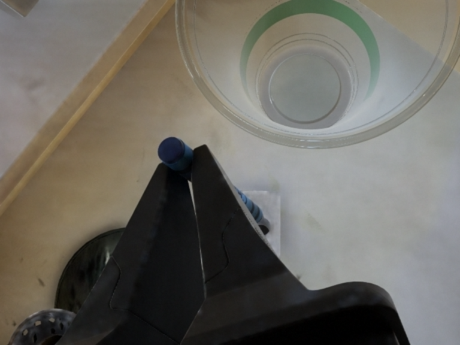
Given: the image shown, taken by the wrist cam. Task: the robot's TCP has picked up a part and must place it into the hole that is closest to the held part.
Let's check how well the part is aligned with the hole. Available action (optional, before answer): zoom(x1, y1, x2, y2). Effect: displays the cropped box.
zoom(210, 180, 310, 280)
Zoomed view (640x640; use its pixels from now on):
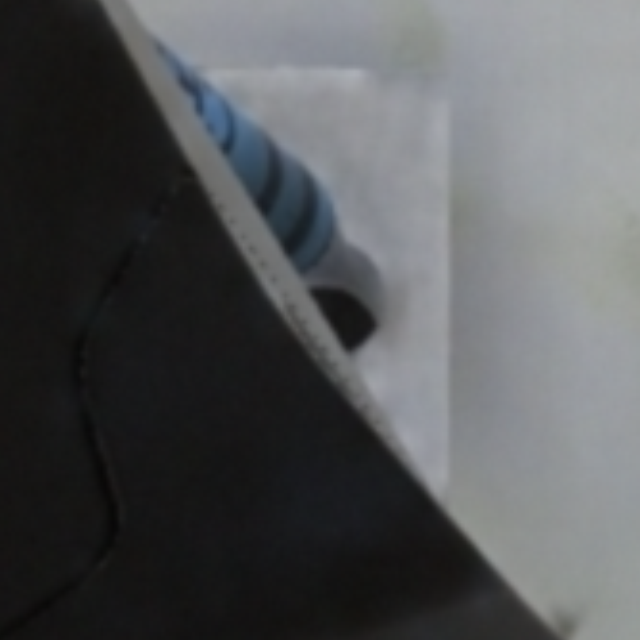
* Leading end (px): (329, 262)
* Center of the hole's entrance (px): (324, 296)
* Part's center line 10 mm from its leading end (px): (285, 228)
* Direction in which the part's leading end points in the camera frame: [0.36, 0.32, 0.88]

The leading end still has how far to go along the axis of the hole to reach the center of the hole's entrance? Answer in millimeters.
Can't tell exactly from nearly end-on: about 0 to 17 mm. A look from the side would help.
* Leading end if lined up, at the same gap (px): (325, 260)
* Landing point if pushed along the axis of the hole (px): (328, 299)

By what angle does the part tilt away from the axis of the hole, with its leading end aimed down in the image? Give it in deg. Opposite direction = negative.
-1.6

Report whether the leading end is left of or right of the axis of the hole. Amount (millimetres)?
Right, 0.3 mm

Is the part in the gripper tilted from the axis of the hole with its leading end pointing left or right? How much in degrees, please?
Right, 17.6 degrees

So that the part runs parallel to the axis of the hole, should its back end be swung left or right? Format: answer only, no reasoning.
Right
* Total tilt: 17.6 degrees
